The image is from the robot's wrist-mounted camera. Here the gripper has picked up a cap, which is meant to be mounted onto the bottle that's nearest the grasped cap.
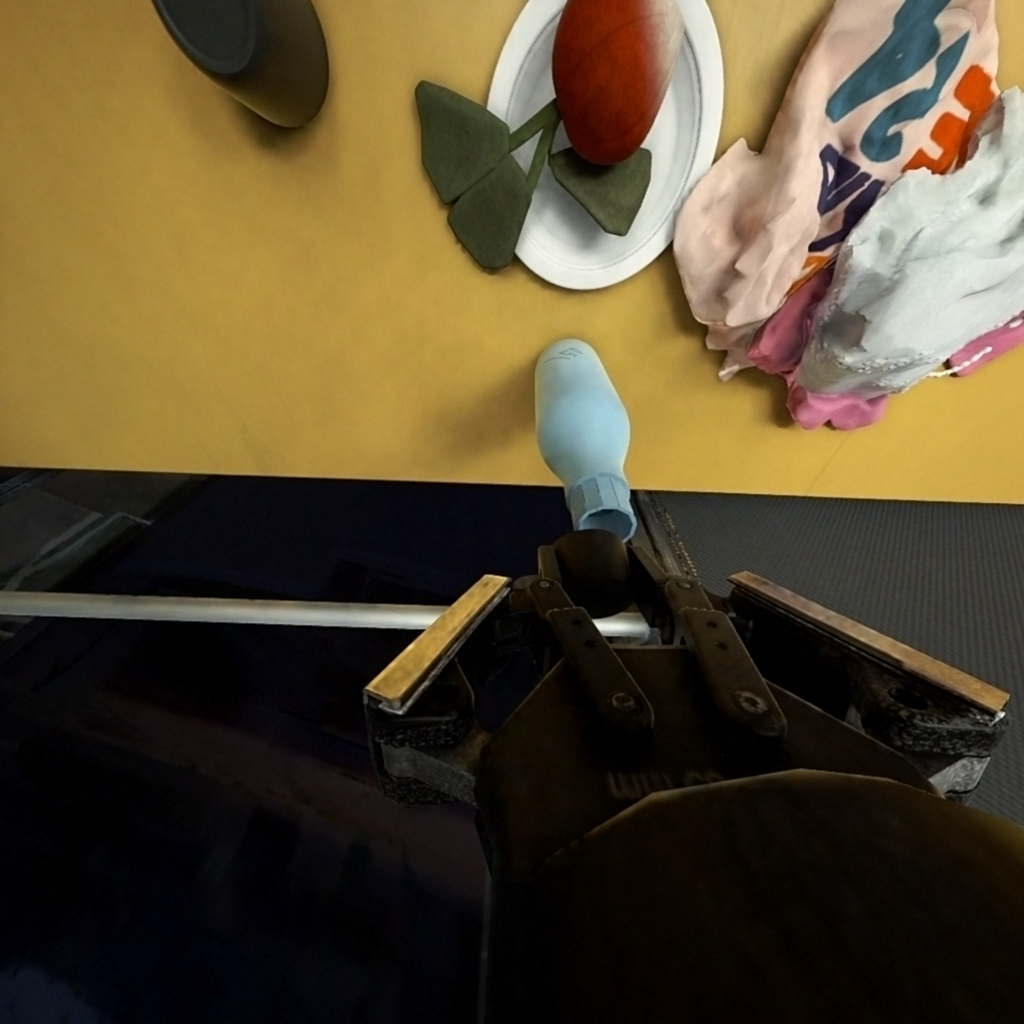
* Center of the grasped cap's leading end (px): (586, 553)
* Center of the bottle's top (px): (605, 529)
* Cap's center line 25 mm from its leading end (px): (594, 596)
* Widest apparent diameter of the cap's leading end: 76 px
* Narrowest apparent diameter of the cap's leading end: 46 px
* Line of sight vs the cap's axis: 52°
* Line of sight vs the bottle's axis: 45°
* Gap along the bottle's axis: 13.0 mm
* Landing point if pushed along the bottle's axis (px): (583, 535)
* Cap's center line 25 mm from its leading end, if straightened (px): (594, 594)
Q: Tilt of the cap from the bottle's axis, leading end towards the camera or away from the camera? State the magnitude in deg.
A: Towards, 4°
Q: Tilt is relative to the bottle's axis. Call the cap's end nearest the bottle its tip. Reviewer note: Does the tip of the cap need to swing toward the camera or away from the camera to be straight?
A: The tip needs to swing 4° away from the camera.
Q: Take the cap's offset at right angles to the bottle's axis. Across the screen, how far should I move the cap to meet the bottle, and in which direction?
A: 11.8 mm to the right
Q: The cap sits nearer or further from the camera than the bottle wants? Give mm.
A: Further, 1.3 mm.
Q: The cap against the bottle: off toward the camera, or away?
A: away
